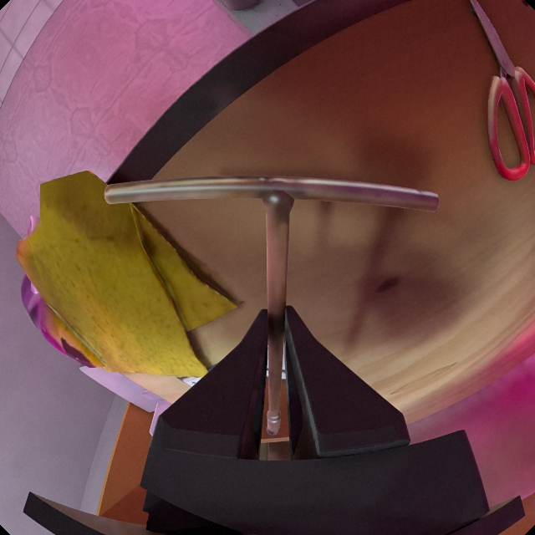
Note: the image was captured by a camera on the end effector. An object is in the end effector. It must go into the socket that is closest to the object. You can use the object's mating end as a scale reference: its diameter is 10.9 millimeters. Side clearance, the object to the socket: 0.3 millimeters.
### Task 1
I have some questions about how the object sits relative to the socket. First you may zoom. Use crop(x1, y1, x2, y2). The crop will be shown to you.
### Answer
crop(220, 390, 320, 490)
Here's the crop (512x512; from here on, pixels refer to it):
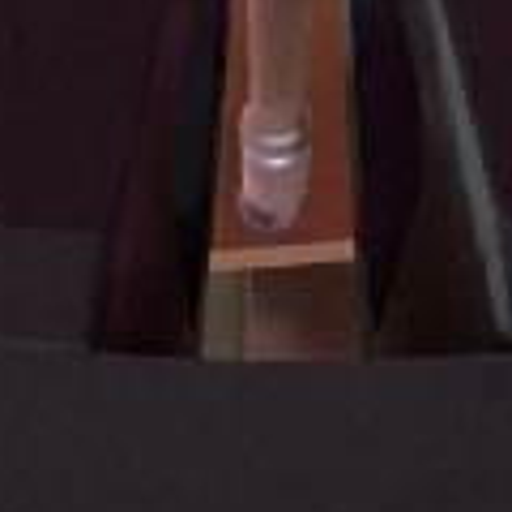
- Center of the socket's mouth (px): [267, 202]
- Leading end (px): [274, 188]
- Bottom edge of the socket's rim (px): [267, 229]
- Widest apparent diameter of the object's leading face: 64 px
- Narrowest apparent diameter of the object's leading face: 56 px
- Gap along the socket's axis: 26 mm
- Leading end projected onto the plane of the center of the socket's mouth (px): [224, 226]
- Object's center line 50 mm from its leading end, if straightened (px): [399, 88]
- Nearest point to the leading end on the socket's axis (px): [320, 162]
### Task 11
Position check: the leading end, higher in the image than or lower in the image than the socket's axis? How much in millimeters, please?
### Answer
Lower, 6 mm
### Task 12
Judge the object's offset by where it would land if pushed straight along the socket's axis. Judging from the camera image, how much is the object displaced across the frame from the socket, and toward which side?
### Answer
9 mm toward the left
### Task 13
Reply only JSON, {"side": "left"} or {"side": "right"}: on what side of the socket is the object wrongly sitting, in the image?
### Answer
{"side": "left"}
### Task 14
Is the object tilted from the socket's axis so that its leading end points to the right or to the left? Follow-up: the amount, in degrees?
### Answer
Right, 21°
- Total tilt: 21°
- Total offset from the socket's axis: 11 mm
